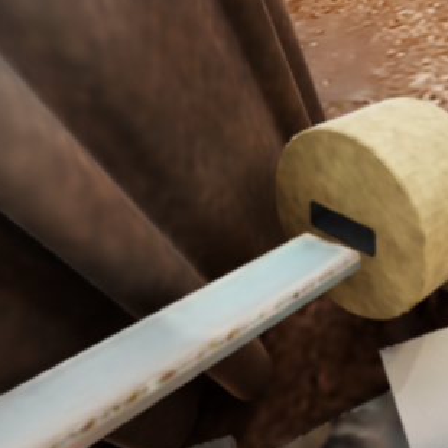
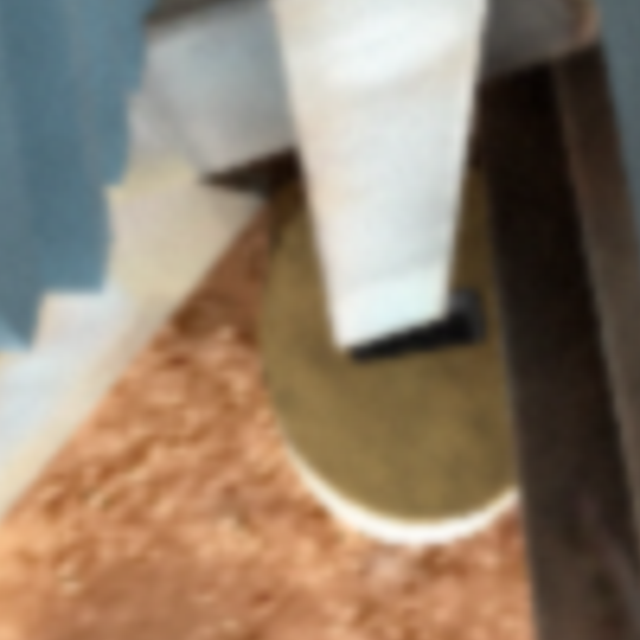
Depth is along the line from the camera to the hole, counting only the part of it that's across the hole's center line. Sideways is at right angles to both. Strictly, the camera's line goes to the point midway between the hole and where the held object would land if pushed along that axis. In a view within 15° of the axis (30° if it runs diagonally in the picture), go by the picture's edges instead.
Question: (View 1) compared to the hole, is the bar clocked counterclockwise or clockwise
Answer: counterclockwise
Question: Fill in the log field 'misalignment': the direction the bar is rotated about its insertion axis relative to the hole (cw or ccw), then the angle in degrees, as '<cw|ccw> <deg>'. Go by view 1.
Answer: ccw 7
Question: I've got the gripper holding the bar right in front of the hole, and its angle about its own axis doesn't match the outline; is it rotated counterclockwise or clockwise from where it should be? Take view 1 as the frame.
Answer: It's rotated 7° counterclockwise from where it should be.
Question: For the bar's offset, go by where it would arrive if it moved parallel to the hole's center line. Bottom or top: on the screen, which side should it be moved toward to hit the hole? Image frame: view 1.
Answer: top
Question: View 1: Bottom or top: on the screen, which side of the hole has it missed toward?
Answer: bottom
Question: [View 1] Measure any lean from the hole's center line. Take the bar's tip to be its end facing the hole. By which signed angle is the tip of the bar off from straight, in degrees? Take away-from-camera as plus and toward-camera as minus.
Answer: +2°
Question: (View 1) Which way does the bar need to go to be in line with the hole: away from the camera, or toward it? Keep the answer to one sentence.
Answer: It needs to go away from the camera.
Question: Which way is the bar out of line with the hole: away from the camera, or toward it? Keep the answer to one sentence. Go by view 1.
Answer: It is out of line toward the camera.
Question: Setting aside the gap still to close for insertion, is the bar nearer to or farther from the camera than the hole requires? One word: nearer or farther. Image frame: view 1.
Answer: nearer
